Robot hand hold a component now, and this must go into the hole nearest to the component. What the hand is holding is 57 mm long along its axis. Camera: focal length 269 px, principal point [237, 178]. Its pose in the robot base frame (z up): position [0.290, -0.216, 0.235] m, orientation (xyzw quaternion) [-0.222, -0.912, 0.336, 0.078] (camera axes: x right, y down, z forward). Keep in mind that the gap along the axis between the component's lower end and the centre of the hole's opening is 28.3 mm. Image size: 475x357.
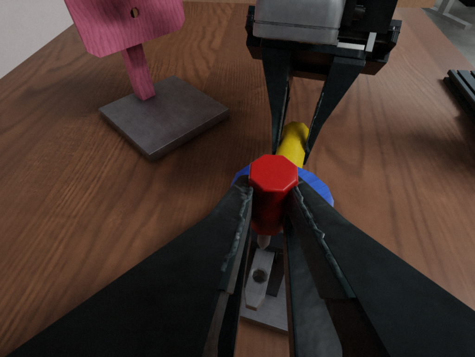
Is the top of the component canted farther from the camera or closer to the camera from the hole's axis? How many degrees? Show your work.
If it were straight, the component would be seen about 27° from end-on
It's seen about 24° from end-on
Its top leans 27 - 24 = 3° closer to the camera, so its leading end points farther from the camera
=> 3° closer
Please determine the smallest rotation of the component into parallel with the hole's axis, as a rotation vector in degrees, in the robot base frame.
[2, -2, 0]
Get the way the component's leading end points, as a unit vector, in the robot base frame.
[-0.03, -0.04, -1.00]
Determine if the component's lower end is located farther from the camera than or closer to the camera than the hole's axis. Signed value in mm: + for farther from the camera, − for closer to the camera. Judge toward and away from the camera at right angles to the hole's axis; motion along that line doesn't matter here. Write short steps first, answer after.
Leading end at [262, 247], hole at [259, 275]
Gap along the axis ≈ 28.3 mm
Pushed straight in, it lands at [259, 270]
Its miss has a component of 4.9 px farther from the camera
Scale that way ≈ 1.78 px/mm
Offset = 4.9 / 1.78 = 2.8 mm
=> +2.8
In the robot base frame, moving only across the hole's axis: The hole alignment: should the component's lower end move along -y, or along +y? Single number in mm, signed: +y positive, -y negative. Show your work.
Move right ≈ 0.2 mm, along [-0.79, 0.62, 0.00]
Move farther from the camera ≈ -2.8 mm, along [-0.62, -0.79, 0.00]
y: 0.2 × 0.62 + -2.8 × -0.79 = 2.3 mm
=> +2.3
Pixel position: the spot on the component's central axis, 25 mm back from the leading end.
[266, 221]
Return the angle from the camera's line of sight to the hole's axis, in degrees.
21
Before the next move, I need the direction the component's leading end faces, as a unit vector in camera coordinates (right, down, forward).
[0.01, 0.61, 0.79]
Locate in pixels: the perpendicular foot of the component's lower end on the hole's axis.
[262, 252]
